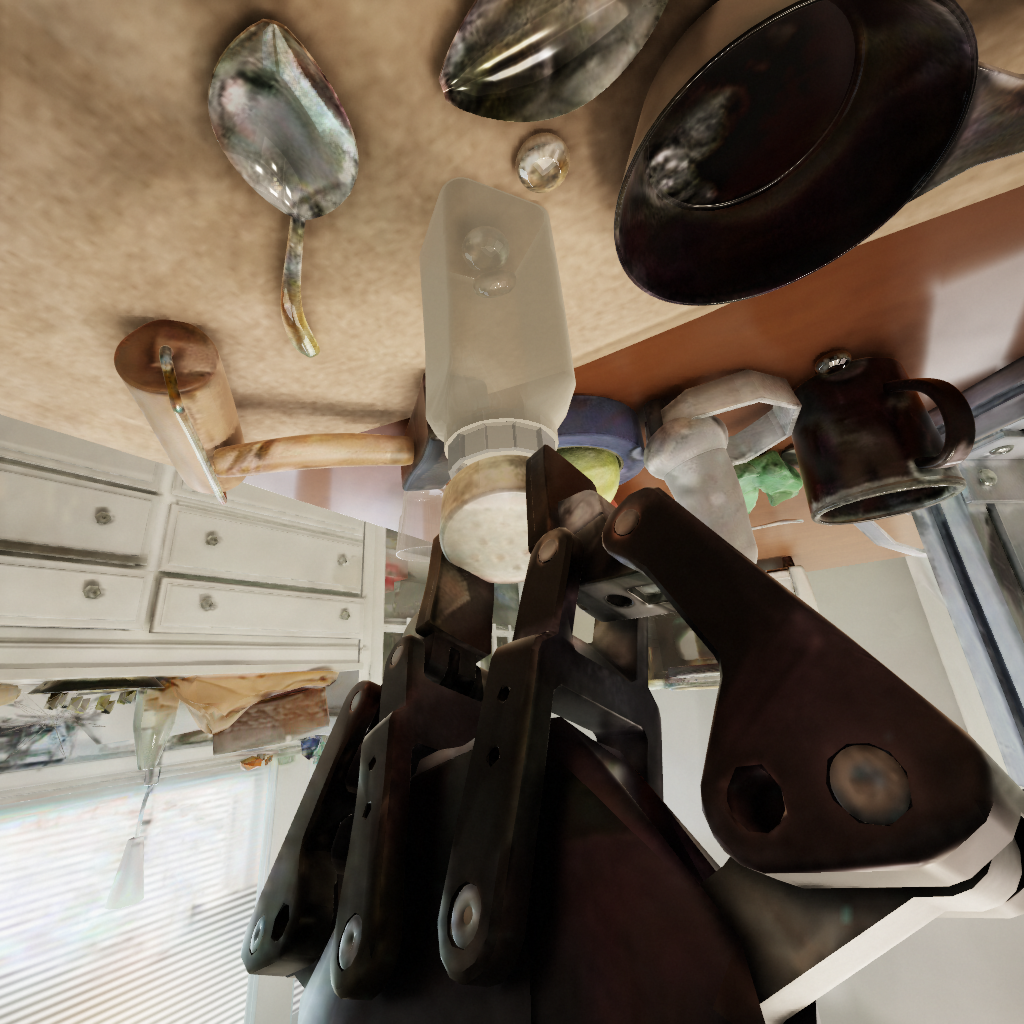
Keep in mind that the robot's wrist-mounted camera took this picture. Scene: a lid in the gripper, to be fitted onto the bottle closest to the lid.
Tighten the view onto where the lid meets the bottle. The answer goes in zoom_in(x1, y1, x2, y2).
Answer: zoom_in(400, 370, 630, 600)
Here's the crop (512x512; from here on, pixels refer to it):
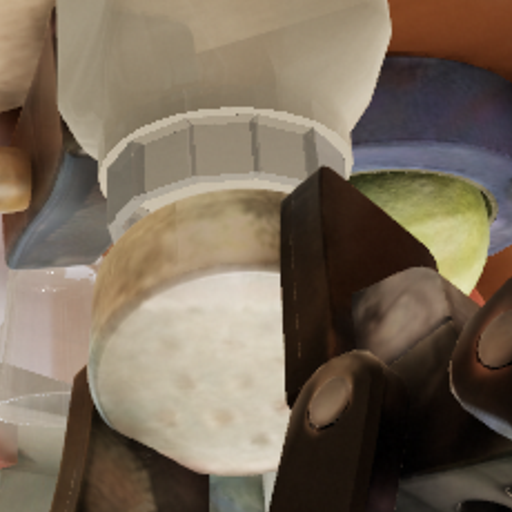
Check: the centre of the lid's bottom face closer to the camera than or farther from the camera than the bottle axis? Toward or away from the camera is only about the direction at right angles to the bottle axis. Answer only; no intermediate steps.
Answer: Closer
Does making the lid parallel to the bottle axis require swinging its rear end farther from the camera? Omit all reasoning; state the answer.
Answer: Yes
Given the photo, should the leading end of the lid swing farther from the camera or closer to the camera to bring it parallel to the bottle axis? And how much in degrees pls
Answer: Closer, 25°
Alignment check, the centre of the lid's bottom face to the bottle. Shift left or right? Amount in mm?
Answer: Left, 0.3 mm
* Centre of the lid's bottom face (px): (237,299)
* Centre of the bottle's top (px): (230,229)
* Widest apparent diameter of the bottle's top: 240 px
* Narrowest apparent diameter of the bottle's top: 101 px
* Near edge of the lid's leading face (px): (228,183)
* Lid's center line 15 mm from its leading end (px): (243,379)
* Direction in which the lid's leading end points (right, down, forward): [-0.06, -0.71, 0.70]
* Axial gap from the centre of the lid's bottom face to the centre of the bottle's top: 11.5 mm
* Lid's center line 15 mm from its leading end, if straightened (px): (245,402)
